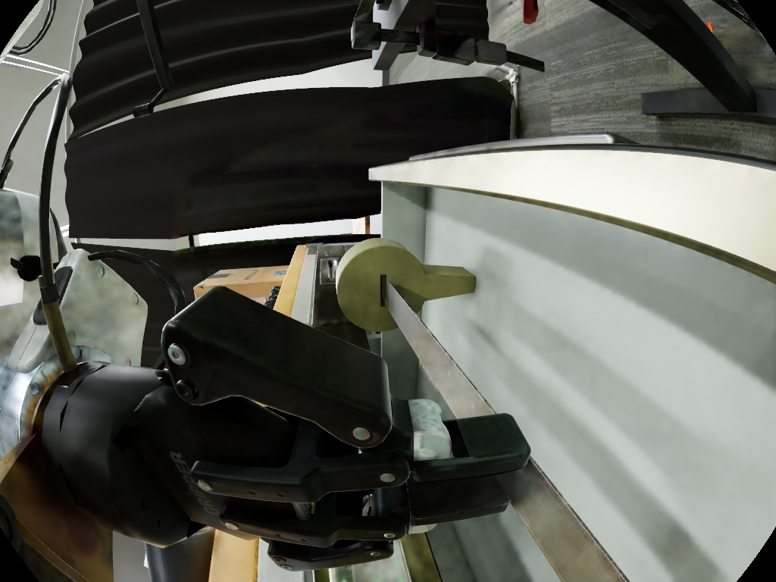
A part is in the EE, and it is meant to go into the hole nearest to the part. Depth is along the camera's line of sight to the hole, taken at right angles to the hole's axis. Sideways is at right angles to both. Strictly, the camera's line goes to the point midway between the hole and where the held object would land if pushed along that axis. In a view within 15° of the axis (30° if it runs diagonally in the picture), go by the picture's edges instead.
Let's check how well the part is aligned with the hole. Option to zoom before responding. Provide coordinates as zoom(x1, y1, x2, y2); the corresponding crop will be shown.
zoom(330, 240, 460, 370)
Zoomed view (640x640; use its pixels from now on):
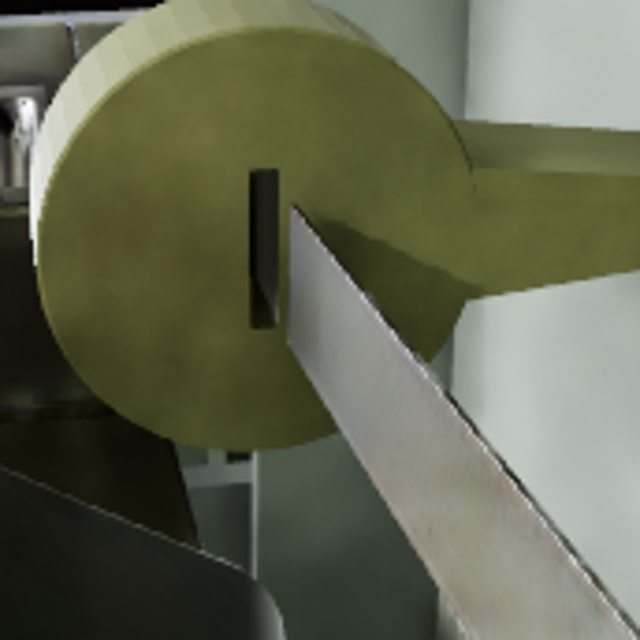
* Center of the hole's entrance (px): [264, 250]
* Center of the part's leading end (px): [291, 274]
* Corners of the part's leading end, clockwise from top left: [289, 203], [296, 203], [293, 342], [286, 343]
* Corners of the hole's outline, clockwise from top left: [249, 170], [278, 168], [278, 327], [250, 329]
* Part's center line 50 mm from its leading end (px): [372, 389]
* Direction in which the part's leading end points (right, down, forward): [-0.23, -0.32, 0.92]
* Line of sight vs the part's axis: 24 degrees
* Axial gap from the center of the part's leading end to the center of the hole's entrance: 3 mm
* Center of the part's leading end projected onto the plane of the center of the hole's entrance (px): [287, 266]

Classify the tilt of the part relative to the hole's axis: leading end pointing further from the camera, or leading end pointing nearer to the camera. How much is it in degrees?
Further, 1 degree

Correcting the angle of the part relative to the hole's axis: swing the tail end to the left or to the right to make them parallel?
Left

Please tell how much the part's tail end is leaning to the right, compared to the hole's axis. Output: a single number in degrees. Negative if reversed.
3

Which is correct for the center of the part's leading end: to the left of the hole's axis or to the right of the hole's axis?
Right

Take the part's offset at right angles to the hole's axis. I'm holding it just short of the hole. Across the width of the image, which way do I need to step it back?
To the left.

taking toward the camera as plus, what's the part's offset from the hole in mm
-5 mm

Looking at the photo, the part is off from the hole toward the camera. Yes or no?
No
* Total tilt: 3 degrees
